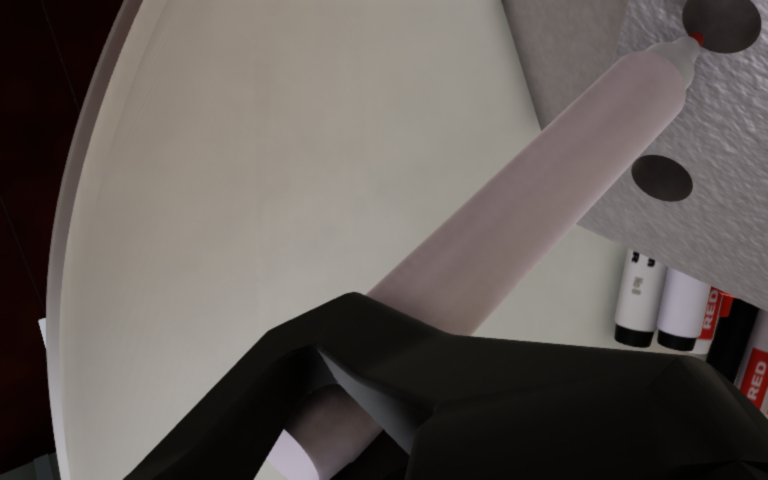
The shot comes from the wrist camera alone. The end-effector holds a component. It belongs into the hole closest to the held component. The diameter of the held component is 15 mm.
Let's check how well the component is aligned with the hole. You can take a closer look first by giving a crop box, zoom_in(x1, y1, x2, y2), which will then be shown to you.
zoom_in(418, 0, 768, 350)
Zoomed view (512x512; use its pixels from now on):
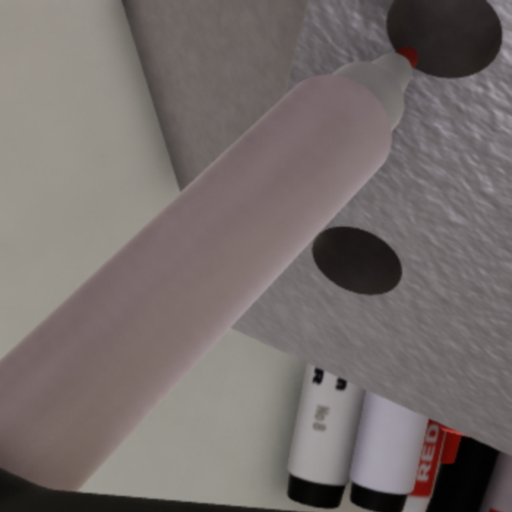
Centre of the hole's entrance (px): (442, 31)
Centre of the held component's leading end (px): (413, 51)
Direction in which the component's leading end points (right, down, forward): [0.63, -0.55, 0.55]
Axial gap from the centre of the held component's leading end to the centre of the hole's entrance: 3.1 mm
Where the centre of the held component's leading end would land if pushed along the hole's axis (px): (421, 38)

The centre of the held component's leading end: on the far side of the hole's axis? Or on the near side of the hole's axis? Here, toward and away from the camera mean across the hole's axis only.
Far side

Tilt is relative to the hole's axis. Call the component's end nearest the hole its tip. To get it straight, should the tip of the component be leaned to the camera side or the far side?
Lean it 8° to the camera side.

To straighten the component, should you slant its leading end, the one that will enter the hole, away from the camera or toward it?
toward

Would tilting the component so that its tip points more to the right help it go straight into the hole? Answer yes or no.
no

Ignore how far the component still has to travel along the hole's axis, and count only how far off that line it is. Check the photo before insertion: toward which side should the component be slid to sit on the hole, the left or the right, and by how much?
The right, 2.0 mm

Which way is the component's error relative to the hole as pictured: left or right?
Left
